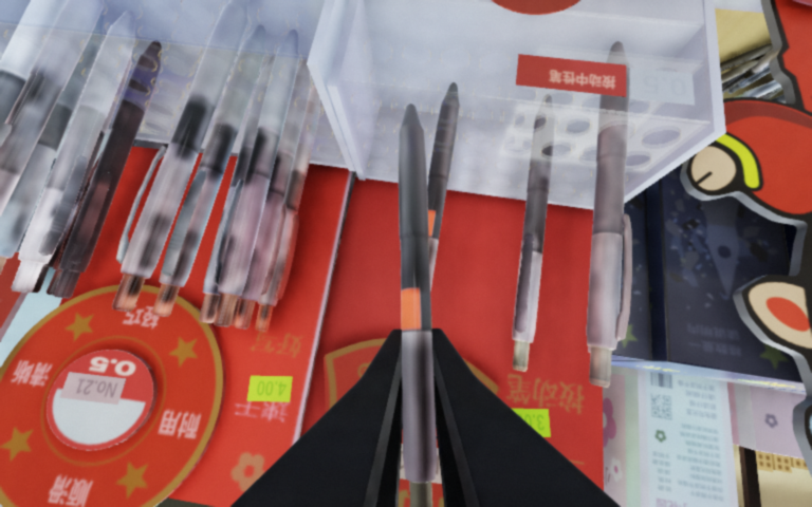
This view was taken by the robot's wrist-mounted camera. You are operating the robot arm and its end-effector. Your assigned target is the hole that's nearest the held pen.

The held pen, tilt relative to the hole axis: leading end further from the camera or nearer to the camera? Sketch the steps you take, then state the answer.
If it were straight, the held pen would be seen about 51° from end-on
It's seen about 49° from end-on
Its back end leans 51 - 49 = 2° nearer to the camera, so its leading end points further from the camera
=> Further
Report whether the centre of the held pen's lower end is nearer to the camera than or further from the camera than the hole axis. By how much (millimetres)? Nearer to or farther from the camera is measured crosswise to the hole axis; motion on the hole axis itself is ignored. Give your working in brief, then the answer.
Leading end at (410, 105), hole at (405, 108)
Gap along the axis ≈ 2.5 mm
Pushed straight in, it lands at (411, 100)
Its miss has a component of 9.3 px nearer to the camera
Scale that way ≈ 1.65 px/mm
Offset = 9.3 / 1.65 = 5.6 mm
=> 5.6 mm nearer
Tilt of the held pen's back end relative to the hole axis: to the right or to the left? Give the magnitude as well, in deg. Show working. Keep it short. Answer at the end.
Leading end at (410, 105)
50 mm back along its center line: (413, 218)
If it were straight, that would be at (389, 218)
The difference has a component of 23.7 px to the right
At about 2.75 px/mm, that's 23.7 / 2.75 = 8.6 mm
Its back end leans asin(8.6 / 50) = 10° that way, so its leading end points to the left
=> 10° right
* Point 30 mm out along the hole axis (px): (393, 171)
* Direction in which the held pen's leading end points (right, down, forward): [-0.02, -0.95, 0.31]
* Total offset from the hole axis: 5.9 mm
